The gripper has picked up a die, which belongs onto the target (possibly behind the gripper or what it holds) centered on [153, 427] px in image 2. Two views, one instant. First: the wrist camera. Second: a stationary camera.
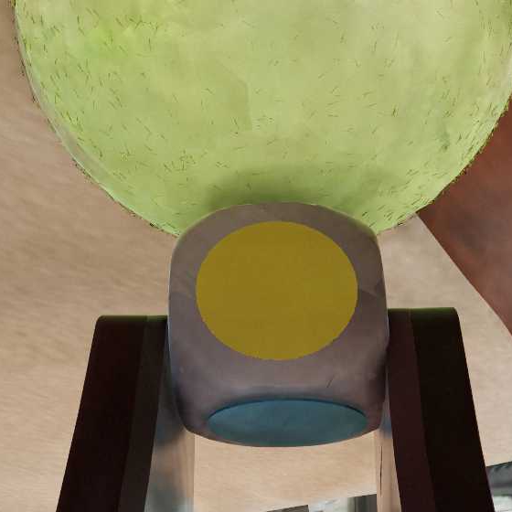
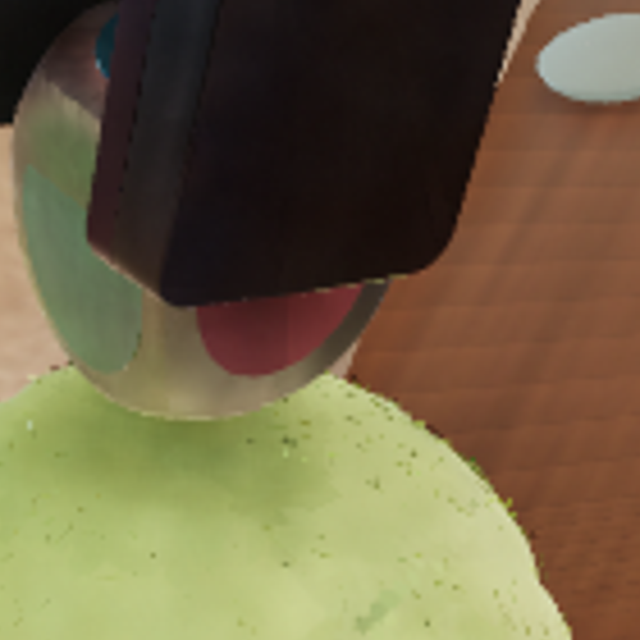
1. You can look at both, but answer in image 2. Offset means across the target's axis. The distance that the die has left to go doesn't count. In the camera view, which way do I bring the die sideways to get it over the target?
To the left
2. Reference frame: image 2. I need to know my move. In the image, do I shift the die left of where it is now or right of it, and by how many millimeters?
Left of it, 3.3 mm
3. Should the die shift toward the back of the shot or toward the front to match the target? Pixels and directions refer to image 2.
Toward the front
